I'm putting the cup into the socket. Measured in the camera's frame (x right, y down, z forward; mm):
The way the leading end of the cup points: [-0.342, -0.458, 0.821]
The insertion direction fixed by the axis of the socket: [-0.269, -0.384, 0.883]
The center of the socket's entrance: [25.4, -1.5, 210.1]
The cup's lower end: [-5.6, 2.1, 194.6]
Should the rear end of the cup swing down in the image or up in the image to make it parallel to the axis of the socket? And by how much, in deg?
Up, 5°
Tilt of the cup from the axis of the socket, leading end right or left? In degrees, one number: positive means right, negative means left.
-4
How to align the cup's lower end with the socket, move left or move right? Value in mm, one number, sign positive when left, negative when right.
-34
